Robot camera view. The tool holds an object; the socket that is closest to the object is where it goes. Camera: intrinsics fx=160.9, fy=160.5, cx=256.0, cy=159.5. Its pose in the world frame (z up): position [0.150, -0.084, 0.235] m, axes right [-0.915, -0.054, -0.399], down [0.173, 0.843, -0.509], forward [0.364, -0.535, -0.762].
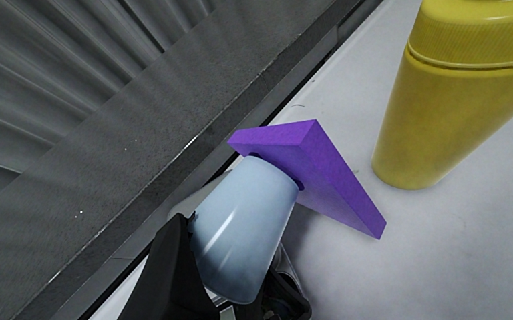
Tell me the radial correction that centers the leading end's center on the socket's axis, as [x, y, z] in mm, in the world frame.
[1.7, -1.2, -6.7]

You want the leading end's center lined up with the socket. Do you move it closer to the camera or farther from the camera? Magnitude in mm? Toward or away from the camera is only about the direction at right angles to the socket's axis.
Hard to tell from this view: somewhere between 4.0 mm farther and 21.0 mm farther. A closer look or another angle would help.

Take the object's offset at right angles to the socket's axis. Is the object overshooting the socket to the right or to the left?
left

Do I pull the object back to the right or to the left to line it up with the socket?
right

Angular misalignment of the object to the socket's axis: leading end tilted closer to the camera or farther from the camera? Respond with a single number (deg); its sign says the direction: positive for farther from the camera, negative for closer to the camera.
+1

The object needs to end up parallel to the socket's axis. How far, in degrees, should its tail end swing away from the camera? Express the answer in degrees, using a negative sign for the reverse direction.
+1

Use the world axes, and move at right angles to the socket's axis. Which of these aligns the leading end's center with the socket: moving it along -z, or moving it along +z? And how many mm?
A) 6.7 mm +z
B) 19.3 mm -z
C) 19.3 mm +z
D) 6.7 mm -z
D

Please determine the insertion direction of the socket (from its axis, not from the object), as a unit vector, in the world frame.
[-0.57, -0.82, 0.00]

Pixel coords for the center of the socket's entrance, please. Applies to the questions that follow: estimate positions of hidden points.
(274, 172)

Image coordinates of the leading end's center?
(271, 173)

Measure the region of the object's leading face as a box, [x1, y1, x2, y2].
[246, 154, 299, 191]

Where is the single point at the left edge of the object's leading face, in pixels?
(246, 157)

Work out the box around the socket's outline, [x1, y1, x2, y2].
[248, 152, 304, 190]

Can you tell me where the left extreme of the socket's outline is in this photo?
(248, 154)

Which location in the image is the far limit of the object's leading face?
(268, 179)

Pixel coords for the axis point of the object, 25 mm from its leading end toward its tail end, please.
(255, 197)

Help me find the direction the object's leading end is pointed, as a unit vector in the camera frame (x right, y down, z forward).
[0.56, -0.79, 0.25]

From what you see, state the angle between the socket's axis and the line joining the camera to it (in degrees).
76

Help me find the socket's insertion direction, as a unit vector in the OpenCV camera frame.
[0.56, -0.79, 0.23]

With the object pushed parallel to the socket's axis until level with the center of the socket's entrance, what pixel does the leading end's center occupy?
(274, 169)

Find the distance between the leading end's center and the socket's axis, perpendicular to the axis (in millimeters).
7.0
